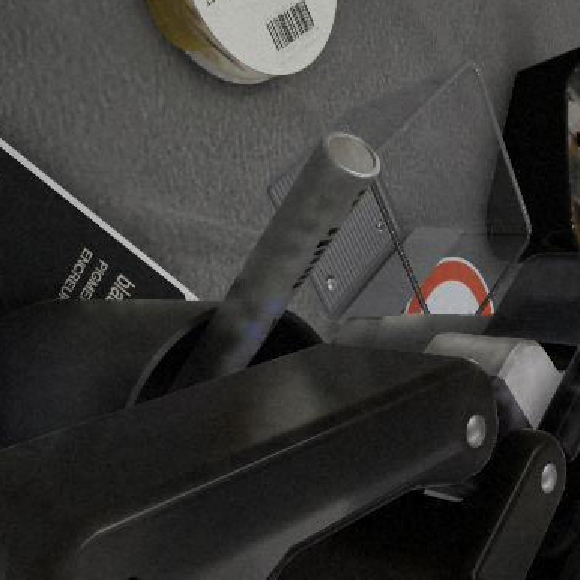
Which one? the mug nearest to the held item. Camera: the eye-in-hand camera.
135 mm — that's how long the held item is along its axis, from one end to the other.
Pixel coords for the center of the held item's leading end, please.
(332, 343)

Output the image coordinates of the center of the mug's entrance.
(248, 464)

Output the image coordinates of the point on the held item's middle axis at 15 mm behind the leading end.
(382, 346)

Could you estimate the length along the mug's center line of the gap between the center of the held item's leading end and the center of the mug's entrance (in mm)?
26.7

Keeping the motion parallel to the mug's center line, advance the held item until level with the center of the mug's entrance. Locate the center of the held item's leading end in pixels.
(251, 337)
